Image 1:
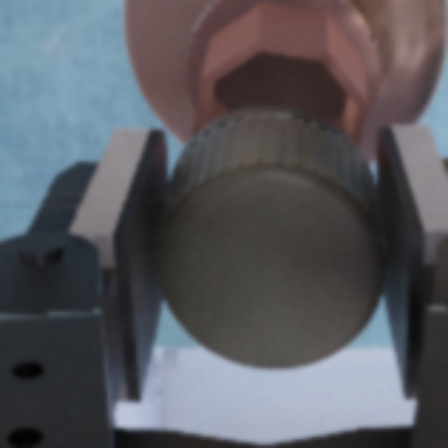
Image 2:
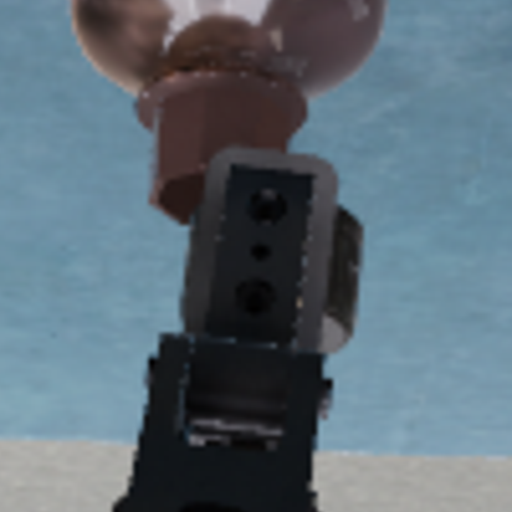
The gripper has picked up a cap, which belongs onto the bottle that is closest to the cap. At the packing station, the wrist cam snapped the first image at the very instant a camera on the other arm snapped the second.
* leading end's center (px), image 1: [273, 207]
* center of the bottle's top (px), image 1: [279, 123]
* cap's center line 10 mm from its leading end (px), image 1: [272, 240]
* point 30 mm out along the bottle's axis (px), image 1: [274, 234]
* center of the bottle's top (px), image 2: [217, 199]
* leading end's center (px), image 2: [276, 228]
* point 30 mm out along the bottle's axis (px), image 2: [209, 357]
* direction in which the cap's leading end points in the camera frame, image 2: [0.11, -0.86, 0.50]
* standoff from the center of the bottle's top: 0.0048 m
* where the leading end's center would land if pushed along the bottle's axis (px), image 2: [277, 204]
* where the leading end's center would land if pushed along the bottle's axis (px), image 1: [274, 190]

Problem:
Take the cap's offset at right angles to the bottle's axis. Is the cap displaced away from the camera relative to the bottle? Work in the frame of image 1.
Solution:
Yes

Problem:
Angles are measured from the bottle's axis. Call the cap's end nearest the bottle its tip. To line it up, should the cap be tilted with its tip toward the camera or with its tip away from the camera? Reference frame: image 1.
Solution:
Tilt it 4° with its tip toward the camera.

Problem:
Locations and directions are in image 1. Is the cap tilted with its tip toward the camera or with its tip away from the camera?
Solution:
It's tilted 4° with its tip away from the camera.
